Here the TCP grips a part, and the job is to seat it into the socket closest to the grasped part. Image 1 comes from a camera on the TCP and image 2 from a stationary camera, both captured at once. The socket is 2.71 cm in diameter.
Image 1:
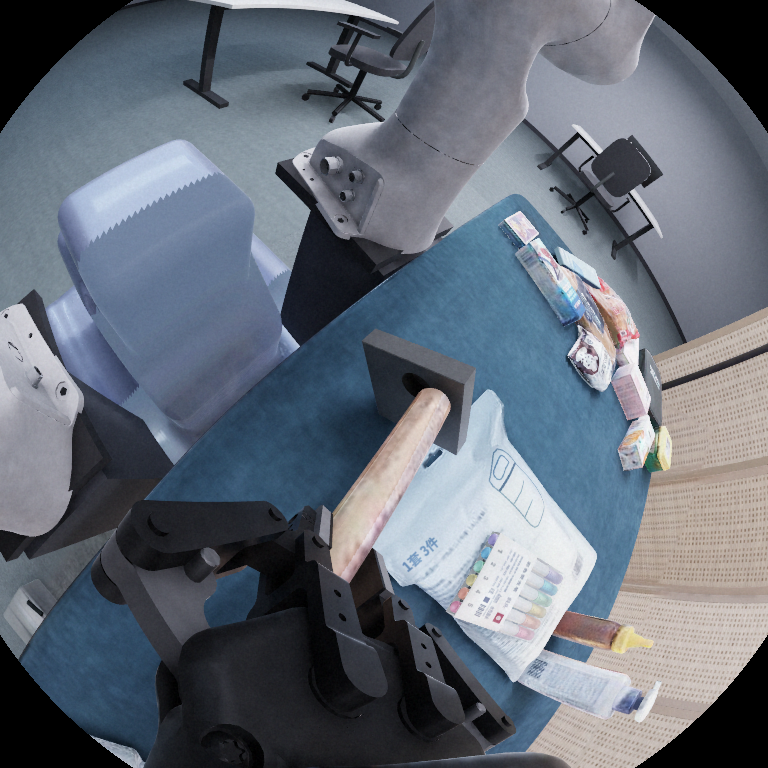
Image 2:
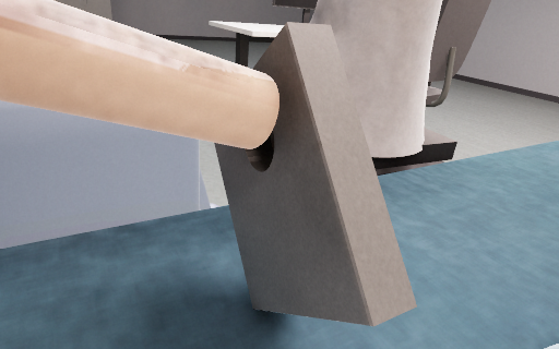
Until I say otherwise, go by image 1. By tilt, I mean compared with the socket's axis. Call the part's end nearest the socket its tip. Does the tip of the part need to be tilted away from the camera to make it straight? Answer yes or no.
no

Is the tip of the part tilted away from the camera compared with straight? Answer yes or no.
yes

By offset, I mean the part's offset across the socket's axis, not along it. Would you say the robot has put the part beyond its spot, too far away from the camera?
No

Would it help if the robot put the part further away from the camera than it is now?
Yes

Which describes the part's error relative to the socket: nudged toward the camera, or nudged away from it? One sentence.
It's nudged toward the camera.

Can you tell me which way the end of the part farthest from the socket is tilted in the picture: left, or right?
Right

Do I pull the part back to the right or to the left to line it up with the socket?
left

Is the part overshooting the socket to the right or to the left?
right

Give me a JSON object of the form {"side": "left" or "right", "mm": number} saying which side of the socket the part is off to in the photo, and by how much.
{"side": "right", "mm": 16.5}
